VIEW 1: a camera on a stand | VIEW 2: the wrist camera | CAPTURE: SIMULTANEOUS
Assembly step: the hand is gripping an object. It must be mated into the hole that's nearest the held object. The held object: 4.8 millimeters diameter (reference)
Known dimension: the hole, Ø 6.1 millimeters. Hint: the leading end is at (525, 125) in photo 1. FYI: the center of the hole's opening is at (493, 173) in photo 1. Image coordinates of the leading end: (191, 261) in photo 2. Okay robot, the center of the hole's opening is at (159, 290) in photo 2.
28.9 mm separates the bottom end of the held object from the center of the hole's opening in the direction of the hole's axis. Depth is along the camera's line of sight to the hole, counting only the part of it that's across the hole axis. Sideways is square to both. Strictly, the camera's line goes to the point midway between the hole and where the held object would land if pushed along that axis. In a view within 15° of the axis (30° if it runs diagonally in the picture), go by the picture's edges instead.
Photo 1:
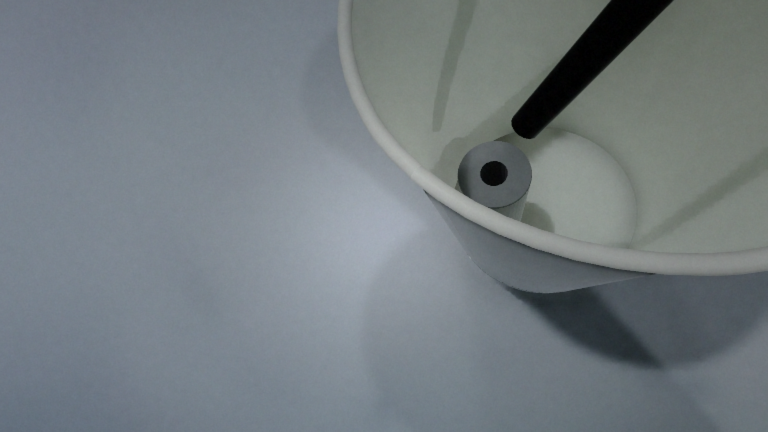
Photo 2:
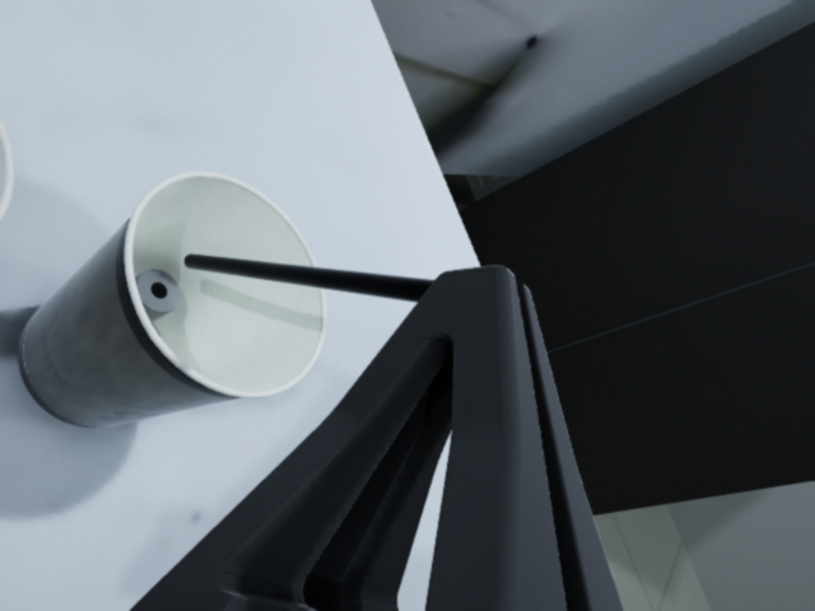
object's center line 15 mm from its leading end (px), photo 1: (591, 53)
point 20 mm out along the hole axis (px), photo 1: (494, 132)
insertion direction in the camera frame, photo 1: [0.25, 0.27, 0.93]
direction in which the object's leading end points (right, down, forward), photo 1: [-0.21, 0.38, 0.90]
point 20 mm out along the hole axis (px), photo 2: (191, 269)
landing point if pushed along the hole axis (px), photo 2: (144, 293)
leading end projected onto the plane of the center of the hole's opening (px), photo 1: (514, 188)

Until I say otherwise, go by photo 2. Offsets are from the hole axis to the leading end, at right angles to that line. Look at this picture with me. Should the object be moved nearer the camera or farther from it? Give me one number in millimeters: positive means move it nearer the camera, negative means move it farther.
-5.6 mm

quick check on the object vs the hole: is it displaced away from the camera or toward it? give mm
toward the camera, 5.6 mm

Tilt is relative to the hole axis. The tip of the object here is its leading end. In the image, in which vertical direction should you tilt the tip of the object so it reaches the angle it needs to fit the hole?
Down

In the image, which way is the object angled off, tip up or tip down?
Tip up

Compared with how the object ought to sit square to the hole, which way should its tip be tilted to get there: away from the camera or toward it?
Toward it

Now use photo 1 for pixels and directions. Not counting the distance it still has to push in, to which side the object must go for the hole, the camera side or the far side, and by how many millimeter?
To the far side, 3.3 mm.

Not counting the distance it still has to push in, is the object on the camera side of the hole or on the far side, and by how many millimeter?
On the camera side, 3.3 mm.
